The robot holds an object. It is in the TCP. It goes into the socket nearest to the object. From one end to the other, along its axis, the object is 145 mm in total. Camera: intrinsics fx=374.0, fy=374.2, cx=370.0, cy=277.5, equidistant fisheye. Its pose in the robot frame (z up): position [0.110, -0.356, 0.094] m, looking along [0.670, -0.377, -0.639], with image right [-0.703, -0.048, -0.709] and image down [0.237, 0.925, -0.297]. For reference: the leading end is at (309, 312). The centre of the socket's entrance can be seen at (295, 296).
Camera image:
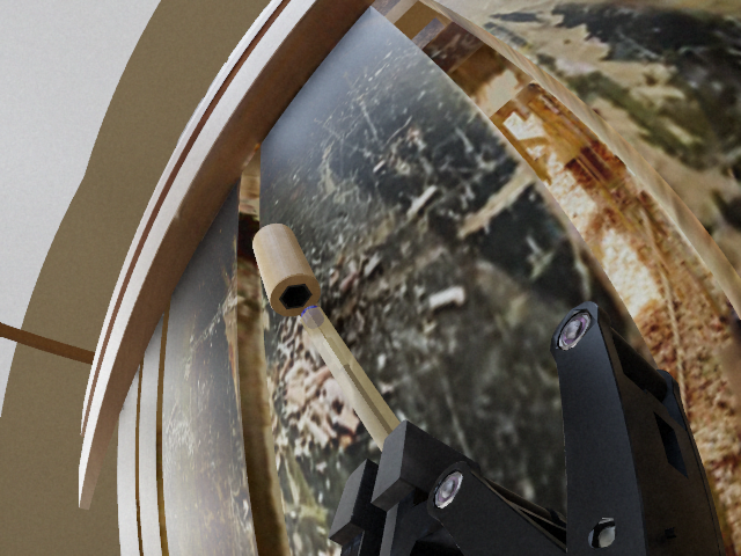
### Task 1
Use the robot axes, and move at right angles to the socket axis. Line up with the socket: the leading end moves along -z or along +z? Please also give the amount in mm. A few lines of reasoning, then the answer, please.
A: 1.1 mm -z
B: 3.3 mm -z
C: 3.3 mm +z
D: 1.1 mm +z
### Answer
Move right ≈ -2.1 mm, along [-0.60, -0.47, -0.65]
Move farther from the camera ≈ 6.1 mm, along [0.51, 0.40, -0.76]
z: -2.1 × -0.65 + 6.1 × -0.76 = -3.3 mm
=> B
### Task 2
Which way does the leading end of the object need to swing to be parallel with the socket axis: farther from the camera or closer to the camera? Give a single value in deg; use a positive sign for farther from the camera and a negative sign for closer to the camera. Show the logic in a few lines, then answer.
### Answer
If it were straight, the object would be seen about 45° from end-on
It's seen about 48° from end-on
Its rear end leans 48 - 45 = 3° farther from the camera, so its leading end points closer to the camera
=> 3
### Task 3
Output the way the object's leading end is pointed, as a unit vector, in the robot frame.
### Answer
[0.66, -0.75, 0.10]
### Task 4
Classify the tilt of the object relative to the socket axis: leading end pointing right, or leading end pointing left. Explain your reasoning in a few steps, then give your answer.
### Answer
Leading end at (309, 312)
30 mm back along its center line: (360, 391)
If it were straight, that would be at (348, 395)
The difference has a component of 13.0 px right
At about 4.26 px/mm, that's 13.0 / 4.26 = 3.1 mm
Its rear end leans asin(3.1 / 30) = 6° that way, so its leading end points left
=> left
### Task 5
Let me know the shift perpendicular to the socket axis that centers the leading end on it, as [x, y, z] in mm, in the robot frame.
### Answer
[4.3, 3.5, -3.3]
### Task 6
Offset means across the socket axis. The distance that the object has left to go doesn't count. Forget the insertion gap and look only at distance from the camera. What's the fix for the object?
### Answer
Move it away from the camera.
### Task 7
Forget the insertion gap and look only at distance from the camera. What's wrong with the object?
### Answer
Too close to the camera.
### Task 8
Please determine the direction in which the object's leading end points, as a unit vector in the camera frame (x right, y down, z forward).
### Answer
[-0.50, -0.57, 0.66]
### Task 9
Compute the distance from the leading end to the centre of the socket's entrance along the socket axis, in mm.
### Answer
15.5 mm
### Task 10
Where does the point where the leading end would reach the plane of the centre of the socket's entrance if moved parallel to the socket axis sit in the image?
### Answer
(296, 280)
